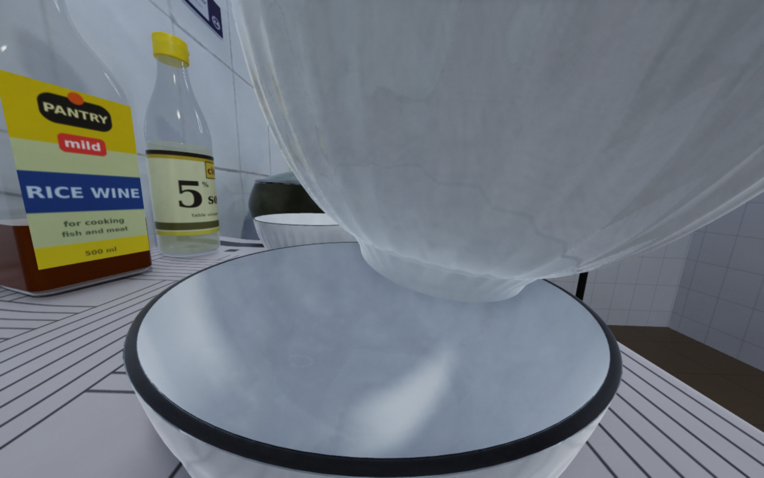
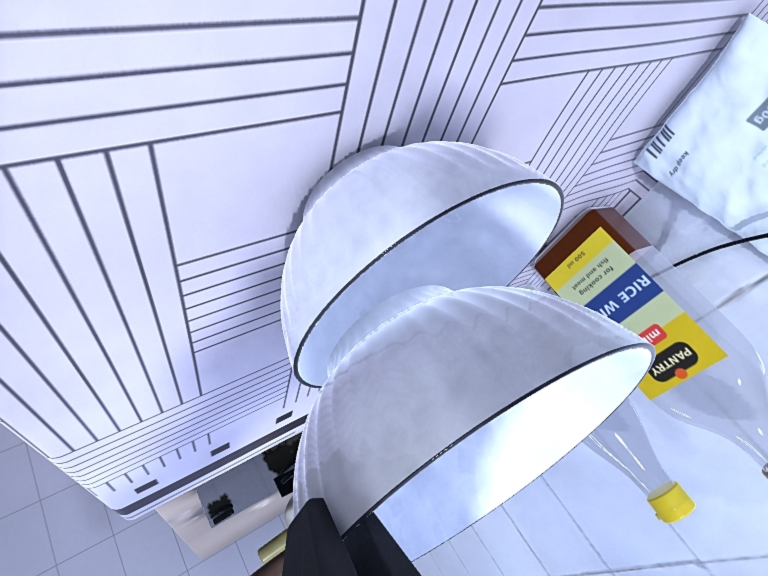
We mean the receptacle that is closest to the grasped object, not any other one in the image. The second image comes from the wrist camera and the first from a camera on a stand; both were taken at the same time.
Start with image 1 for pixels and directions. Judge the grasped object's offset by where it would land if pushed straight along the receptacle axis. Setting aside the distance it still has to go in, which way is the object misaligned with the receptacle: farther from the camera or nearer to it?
Farther
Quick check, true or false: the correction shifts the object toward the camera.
True
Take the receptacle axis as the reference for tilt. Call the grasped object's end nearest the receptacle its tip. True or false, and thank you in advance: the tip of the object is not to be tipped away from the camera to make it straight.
True
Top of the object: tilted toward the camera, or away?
Toward
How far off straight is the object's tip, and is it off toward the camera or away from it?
10.2°, away from the camera
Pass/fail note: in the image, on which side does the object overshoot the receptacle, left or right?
Right
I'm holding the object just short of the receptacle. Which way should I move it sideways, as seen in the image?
Left.
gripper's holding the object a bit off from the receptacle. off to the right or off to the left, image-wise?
to the right
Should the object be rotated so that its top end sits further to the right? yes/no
no
